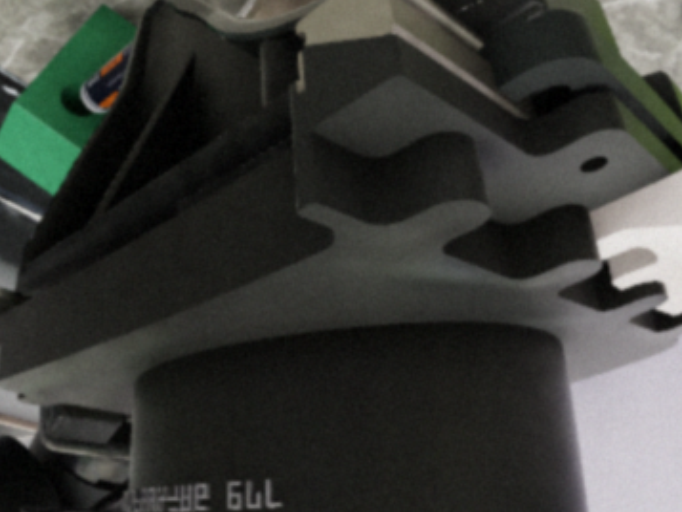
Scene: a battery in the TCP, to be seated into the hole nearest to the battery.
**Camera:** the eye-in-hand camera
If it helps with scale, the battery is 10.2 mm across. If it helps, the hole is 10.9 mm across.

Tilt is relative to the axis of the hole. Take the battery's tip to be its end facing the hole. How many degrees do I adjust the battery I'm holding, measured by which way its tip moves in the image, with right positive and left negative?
12°
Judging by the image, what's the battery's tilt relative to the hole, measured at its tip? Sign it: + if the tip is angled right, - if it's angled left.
-12°
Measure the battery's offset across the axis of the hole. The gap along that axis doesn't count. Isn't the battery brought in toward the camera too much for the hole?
No
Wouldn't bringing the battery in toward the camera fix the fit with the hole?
Yes
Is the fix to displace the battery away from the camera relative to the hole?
No
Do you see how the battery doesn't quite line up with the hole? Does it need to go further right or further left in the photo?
It needs to go further left.
